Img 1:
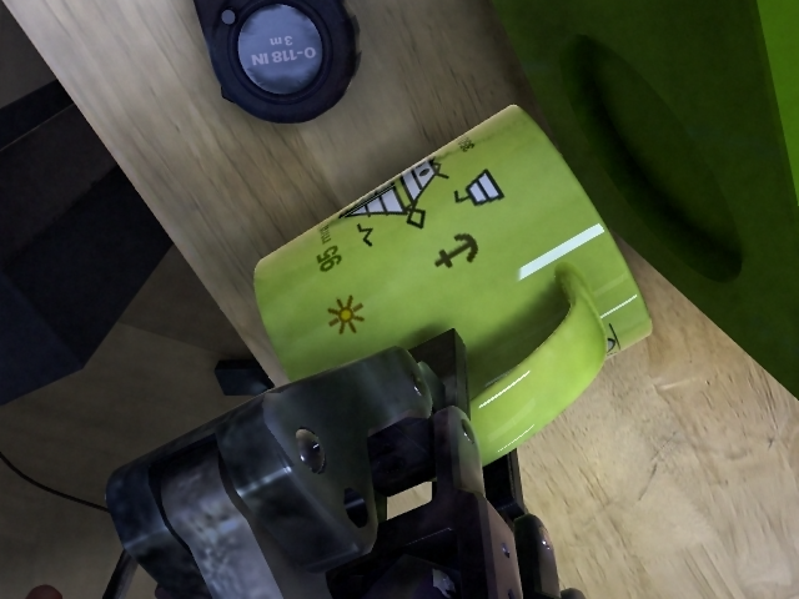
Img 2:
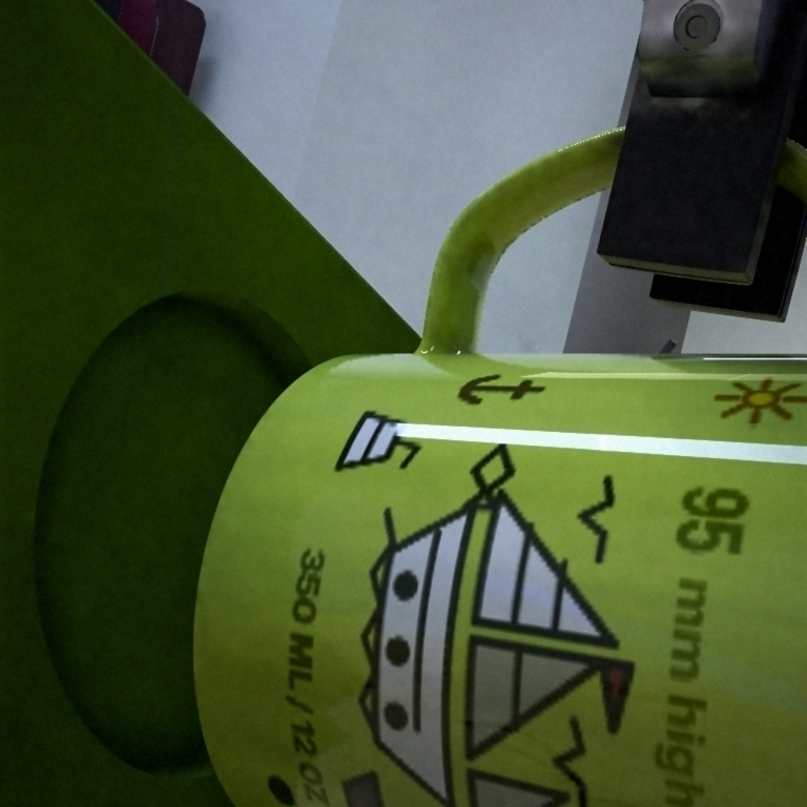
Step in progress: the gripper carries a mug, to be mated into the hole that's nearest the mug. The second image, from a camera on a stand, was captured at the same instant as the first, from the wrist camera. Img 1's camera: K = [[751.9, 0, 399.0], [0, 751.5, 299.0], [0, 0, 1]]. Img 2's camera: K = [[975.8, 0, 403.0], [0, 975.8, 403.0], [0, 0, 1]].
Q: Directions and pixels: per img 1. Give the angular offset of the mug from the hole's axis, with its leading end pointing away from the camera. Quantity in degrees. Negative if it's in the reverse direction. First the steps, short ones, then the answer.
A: If it were straight, the mug would be seen about 80° from end-on
It's seen about 83° from end-on
Its rear end leans 83 - 80 = 3° away from the camera, so its leading end points toward the camera
So: -3

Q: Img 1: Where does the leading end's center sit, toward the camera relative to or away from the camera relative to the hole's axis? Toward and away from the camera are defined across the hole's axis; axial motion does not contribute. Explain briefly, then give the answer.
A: Img 1: leading end at (580, 218), hole at (643, 162)
Img 2: leading end at (351, 589), hole at (224, 527)
Let g be the gap along the axis, d the offset away from img 1's camera, and s the offset downward in img 1
s ≈ 3.8 mm
In img 1 it looks 24.8 mm out along the axis: 0.96 g + 0.28 d = 24.8
In img 2 it looks 10.6 mm across the axis (down is positive): 0.91 d - 0.41 s = 10.6
Solving: g = 21.9 mm, d = 13.4 mm
So: Away

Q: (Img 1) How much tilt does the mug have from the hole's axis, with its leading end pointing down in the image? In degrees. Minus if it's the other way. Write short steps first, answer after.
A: Leading end at (580, 218)
50 mm back along its center line: (444, 299)
If it were straight, that would be at (448, 306)
The difference has a component of 8.2 px up in the image
At about 3.1 px/mm, that's 8.2 / 3.1 = 2.6 mm
Its rear end leans asin(2.6 / 50) = 3° that way, so its leading end points down in the image
So: 3
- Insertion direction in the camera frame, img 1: [0.83, -0.56, -0.07]
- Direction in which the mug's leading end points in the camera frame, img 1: [0.85, -0.51, -0.14]
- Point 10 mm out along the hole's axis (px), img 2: (269, 527)
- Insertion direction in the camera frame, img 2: [-0.88, 0.04, 0.48]
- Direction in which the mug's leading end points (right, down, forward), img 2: [-0.86, -0.03, 0.50]
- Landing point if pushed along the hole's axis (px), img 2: (252, 584)
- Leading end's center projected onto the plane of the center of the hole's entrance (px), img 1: (639, 179)
